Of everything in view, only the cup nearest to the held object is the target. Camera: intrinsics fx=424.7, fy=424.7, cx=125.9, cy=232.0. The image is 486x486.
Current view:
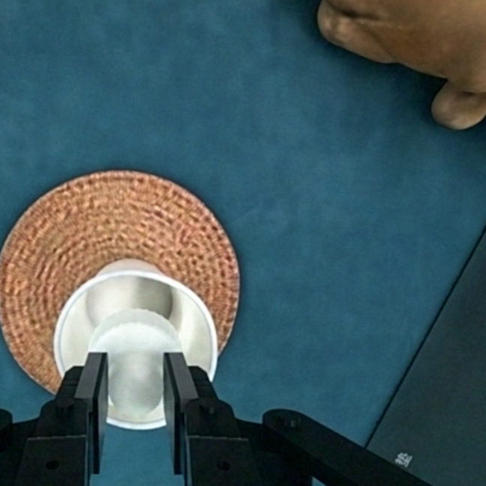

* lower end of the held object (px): (135, 351)
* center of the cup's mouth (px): (135, 351)
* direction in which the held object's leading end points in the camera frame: [0.01, -0.23, 0.97]
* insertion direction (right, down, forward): [-0.04, -0.11, 0.99]
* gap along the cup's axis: 11 mm
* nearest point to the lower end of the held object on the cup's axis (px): (137, 362)
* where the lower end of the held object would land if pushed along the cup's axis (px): (133, 341)

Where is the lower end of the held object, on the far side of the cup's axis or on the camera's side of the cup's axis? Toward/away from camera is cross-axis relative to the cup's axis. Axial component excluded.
camera's side

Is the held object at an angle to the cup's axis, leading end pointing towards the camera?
yes

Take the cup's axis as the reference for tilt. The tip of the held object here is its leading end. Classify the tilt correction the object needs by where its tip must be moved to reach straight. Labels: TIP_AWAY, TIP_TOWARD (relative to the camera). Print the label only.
TIP_AWAY

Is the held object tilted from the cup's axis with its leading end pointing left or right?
right

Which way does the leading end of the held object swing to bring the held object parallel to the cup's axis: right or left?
left
